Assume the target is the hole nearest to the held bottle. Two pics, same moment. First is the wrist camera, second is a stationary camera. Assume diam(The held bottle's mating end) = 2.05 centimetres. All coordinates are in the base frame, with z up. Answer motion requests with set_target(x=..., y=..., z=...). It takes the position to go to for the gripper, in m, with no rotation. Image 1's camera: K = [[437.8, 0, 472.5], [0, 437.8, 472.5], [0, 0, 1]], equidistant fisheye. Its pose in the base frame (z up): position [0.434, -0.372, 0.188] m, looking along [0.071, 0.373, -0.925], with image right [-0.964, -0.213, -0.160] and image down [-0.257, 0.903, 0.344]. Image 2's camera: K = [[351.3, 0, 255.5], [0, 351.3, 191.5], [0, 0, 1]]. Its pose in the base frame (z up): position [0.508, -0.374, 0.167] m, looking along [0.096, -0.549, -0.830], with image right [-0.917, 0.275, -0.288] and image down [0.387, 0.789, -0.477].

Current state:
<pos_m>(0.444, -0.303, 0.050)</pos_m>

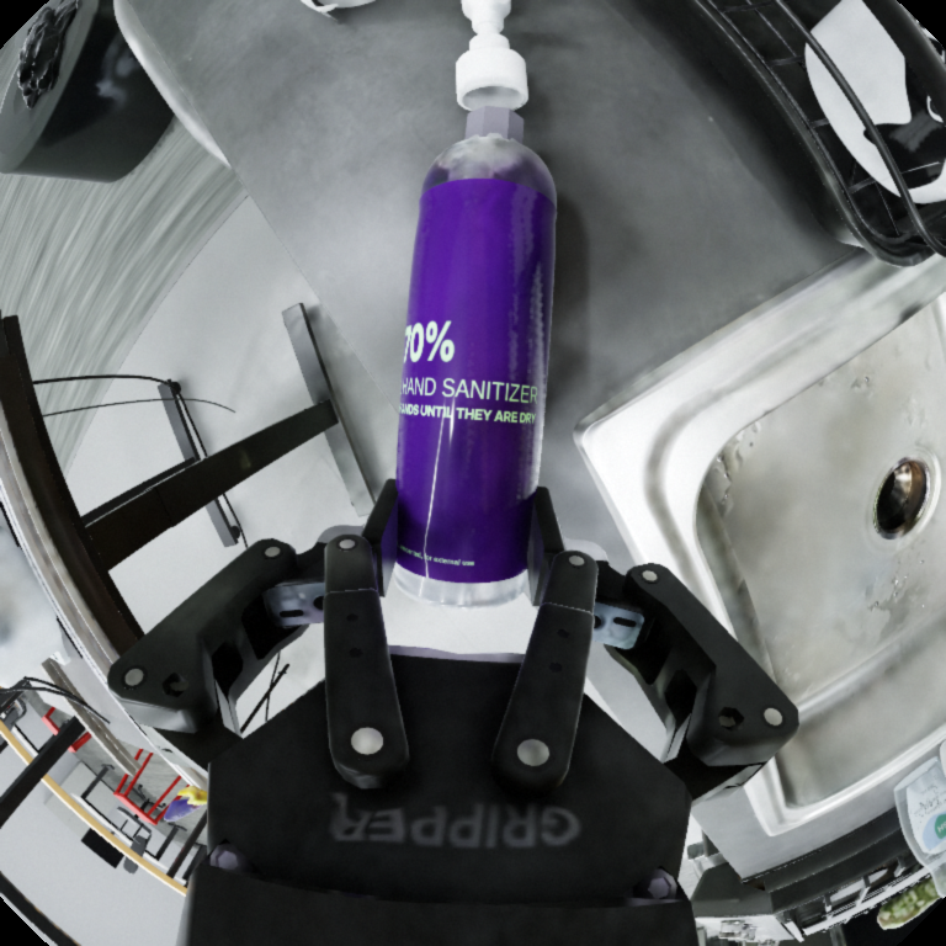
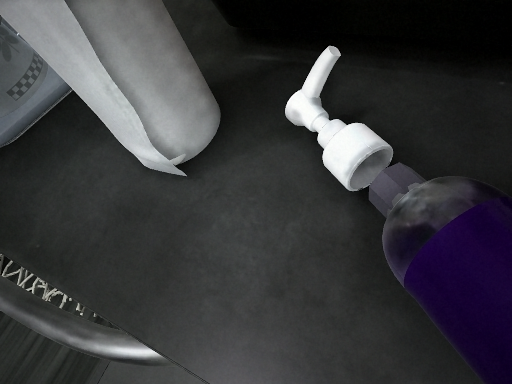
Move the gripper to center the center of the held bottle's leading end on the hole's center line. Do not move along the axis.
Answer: set_target(x=0.444, y=-0.303, z=0.048)
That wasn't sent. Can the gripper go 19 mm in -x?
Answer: set_target(x=0.425, y=-0.303, z=0.050)
